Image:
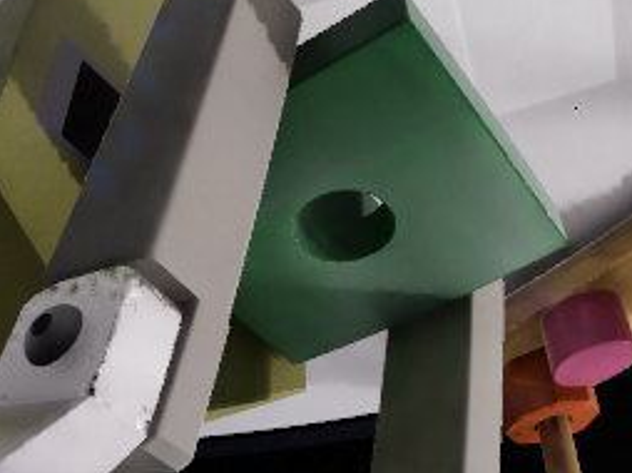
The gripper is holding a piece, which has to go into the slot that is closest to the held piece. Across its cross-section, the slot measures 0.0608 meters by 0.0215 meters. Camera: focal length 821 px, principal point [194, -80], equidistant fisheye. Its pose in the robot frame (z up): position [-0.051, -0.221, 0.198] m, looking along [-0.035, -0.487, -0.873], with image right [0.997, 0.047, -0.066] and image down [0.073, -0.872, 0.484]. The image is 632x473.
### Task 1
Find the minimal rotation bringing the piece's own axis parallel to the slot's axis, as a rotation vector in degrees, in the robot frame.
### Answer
[1, -1, 1]
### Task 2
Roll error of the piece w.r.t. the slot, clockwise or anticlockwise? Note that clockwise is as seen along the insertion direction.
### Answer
clockwise
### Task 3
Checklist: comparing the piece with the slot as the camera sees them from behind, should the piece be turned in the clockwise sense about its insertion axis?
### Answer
No
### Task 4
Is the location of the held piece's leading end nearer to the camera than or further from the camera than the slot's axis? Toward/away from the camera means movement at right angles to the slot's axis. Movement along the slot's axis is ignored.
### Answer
nearer
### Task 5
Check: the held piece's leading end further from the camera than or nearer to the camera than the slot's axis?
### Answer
nearer
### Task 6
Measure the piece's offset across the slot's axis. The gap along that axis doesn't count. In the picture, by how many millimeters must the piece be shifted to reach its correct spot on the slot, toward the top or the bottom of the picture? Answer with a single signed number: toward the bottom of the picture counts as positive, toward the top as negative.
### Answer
-13.7 mm
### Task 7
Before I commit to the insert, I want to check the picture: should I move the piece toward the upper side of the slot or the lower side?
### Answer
Move it toward the upper side in the picture.
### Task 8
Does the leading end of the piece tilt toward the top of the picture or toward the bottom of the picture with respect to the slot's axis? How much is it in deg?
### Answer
0 deg
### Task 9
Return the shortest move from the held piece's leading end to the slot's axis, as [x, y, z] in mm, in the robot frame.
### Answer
[-5.4, 5.9, -11.7]
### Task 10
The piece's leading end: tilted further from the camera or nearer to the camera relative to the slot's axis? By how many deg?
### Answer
1 deg nearer
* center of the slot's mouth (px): [178, 188]
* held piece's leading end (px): [208, 251]
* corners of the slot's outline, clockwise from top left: [82, 58], [269, 226], [268, 303], [60, 135]
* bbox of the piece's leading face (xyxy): [94, 119, 295, 366]
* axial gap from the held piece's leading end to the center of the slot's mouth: 0.0019 m
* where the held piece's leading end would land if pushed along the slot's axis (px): [200, 254]
